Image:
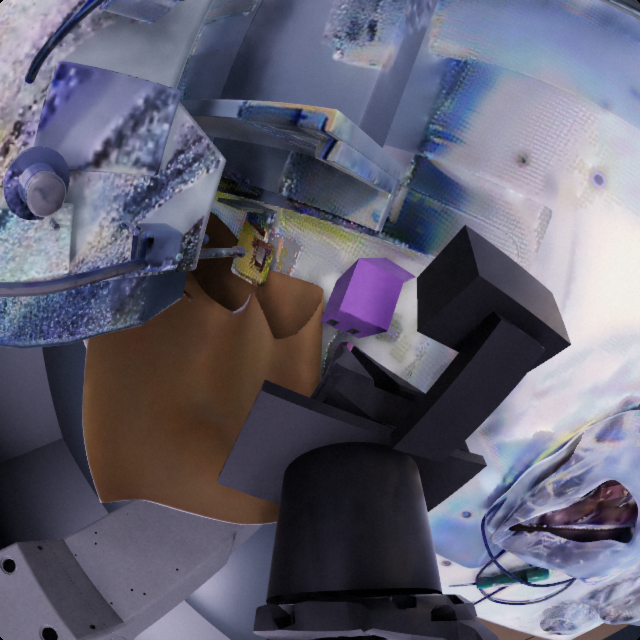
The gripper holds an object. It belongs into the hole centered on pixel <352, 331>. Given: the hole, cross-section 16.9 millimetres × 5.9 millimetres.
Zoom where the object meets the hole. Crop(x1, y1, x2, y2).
crop(300, 280, 400, 380)
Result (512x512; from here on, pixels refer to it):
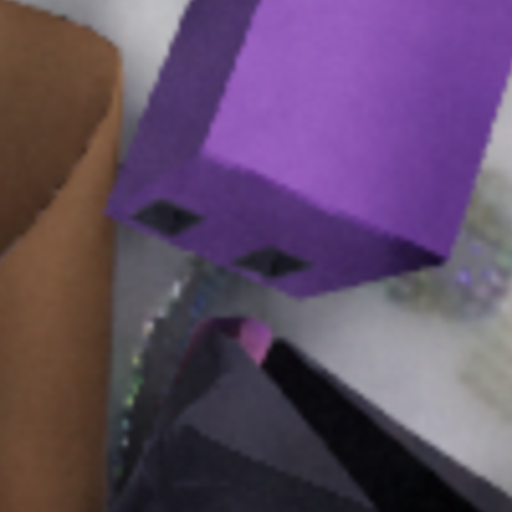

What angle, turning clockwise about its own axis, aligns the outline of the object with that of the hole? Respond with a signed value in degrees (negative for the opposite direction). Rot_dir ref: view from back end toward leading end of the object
-8

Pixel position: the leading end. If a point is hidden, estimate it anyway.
[235, 322]

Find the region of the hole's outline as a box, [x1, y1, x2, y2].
[233, 249, 308, 277]

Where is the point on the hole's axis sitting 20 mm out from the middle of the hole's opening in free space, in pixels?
[219, 397]

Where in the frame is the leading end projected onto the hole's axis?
[243, 335]

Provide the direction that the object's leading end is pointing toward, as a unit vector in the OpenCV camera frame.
[0.36, -0.91, 0.21]

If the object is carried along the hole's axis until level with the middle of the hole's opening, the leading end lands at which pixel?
[263, 247]

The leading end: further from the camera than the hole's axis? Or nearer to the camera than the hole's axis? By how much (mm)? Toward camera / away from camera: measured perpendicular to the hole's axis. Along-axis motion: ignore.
Unclear from this view: probably between 15 mm nearer and 0 mm. A closer look or another angle would help.

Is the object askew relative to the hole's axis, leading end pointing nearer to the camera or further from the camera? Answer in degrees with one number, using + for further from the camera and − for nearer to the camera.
0

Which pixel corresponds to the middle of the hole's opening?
[270, 263]
